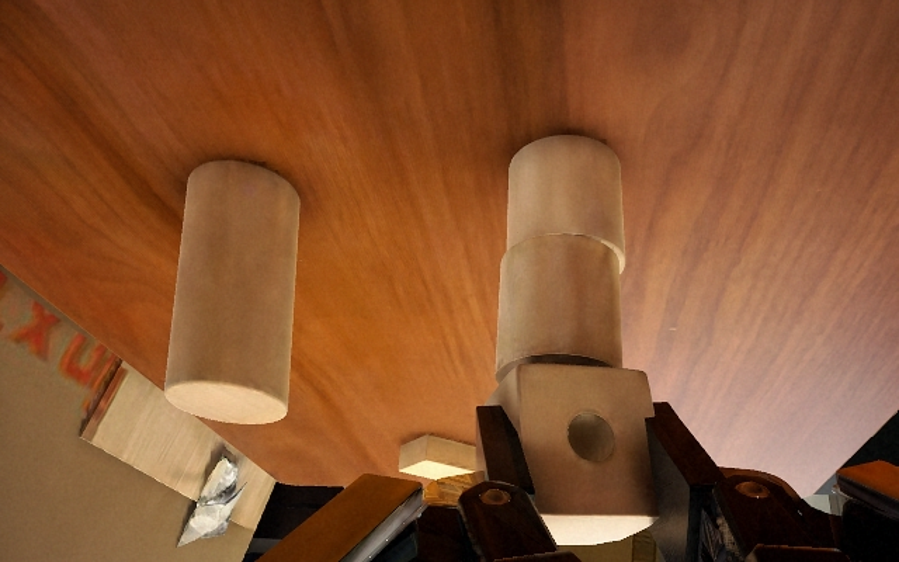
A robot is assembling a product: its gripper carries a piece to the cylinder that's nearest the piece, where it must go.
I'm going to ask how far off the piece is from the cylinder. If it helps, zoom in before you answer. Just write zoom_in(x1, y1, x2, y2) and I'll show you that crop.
zoom_in(400, 260, 700, 560)
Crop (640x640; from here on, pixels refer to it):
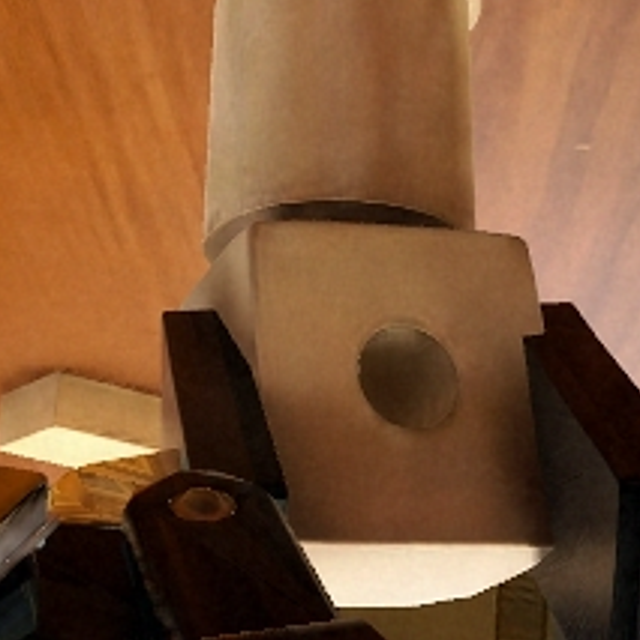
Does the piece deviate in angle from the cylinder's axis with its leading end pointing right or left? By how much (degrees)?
5° left
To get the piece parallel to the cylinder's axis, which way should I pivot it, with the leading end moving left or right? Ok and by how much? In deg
5° right
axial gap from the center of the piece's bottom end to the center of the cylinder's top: 0.003 m
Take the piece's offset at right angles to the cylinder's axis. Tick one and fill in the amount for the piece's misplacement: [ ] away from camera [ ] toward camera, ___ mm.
Toward camera, 3 mm
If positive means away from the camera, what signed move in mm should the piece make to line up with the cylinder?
+3 mm
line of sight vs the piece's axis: 70°
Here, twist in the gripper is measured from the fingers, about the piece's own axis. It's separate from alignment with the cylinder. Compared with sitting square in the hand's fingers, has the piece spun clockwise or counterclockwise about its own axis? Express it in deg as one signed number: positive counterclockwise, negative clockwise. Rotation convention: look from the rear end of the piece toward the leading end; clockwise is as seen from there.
-12
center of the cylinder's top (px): (338, 256)
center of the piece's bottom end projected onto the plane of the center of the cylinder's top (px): (338, 245)
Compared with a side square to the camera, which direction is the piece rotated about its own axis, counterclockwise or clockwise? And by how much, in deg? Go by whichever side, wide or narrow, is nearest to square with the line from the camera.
22° clockwise
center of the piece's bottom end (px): (338, 276)
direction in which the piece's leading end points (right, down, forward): [-0.03, -0.88, 0.48]
